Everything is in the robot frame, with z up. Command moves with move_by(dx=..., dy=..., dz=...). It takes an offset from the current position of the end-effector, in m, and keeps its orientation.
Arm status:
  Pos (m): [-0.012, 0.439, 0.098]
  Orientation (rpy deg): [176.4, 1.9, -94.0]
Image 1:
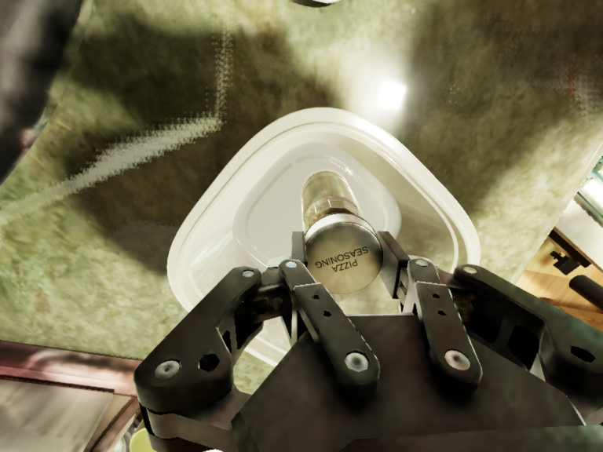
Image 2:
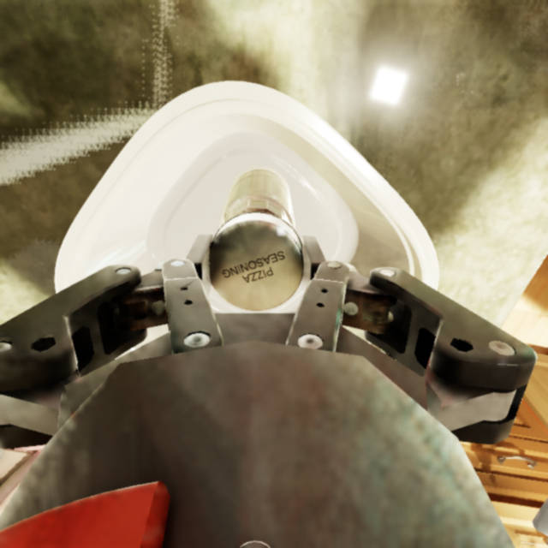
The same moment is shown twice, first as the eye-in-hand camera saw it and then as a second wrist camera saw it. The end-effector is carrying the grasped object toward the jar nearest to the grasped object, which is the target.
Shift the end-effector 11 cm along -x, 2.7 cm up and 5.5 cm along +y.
move_by(dx=-0.110, dy=0.055, dz=0.027)

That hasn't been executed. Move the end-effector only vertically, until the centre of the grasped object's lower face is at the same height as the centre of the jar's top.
move_by(dx=0.000, dy=0.000, dz=-0.015)
